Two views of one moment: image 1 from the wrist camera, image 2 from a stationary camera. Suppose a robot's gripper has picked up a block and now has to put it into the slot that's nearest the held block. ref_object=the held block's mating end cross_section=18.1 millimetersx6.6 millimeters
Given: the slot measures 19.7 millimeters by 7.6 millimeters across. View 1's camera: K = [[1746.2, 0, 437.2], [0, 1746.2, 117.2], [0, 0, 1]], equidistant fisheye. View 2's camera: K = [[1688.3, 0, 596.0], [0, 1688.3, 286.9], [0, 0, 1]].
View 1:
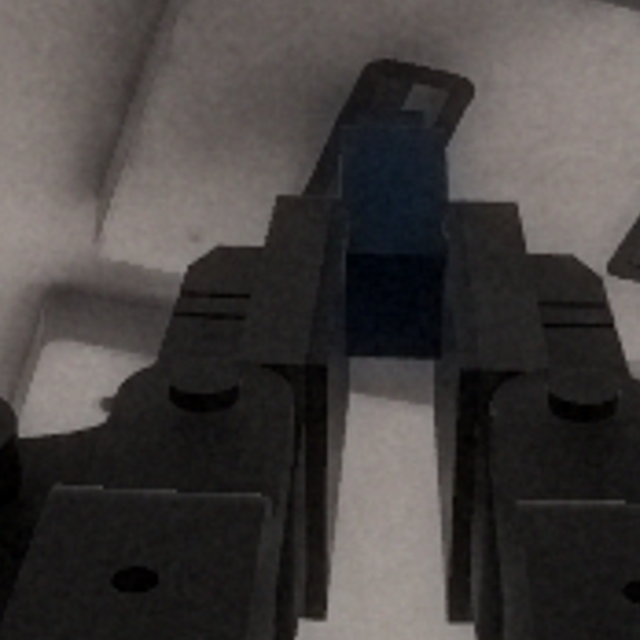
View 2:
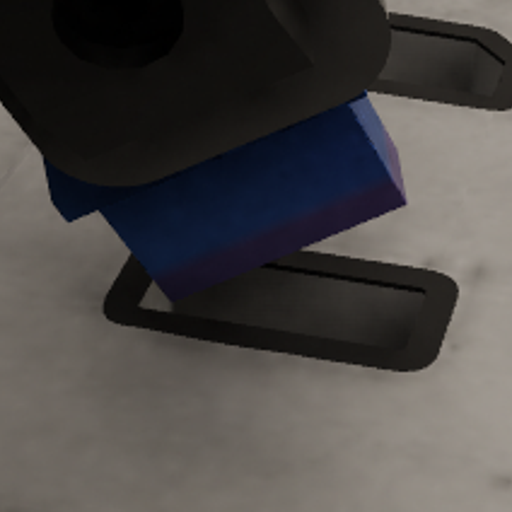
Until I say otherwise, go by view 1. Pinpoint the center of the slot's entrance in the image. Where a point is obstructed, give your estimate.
(384, 149)
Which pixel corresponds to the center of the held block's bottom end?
(390, 194)
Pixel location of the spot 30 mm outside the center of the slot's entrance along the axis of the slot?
(399, 386)
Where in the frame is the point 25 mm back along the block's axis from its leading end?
(393, 296)
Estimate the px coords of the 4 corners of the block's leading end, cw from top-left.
(358, 109), (424, 109), (421, 277), (357, 277)
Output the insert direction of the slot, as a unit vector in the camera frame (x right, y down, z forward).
[-0.07, -0.70, 0.71]
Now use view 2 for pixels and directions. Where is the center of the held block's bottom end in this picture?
(286, 226)
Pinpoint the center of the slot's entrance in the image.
(283, 297)
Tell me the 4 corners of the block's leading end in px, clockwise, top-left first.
(170, 245), (398, 150), (408, 205), (171, 304)
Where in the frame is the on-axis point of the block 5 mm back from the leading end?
(252, 175)
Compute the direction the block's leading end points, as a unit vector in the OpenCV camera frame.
[0.34, 0.67, 0.66]
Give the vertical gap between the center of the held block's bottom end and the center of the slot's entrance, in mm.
6 mm
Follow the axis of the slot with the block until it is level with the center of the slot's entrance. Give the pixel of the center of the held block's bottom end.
(286, 294)
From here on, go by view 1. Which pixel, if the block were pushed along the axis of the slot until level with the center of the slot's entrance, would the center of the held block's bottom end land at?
(387, 151)
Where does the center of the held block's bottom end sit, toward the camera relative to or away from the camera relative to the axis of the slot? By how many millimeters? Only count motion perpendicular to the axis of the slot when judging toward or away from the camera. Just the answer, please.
0 mm
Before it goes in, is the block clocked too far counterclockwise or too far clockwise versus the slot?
counterclockwise
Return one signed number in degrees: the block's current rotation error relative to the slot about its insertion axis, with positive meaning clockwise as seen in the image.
-18
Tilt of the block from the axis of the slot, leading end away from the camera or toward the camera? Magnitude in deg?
Away, 27°
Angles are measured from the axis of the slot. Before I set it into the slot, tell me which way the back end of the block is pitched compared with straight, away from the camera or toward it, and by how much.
Toward the camera by 27°
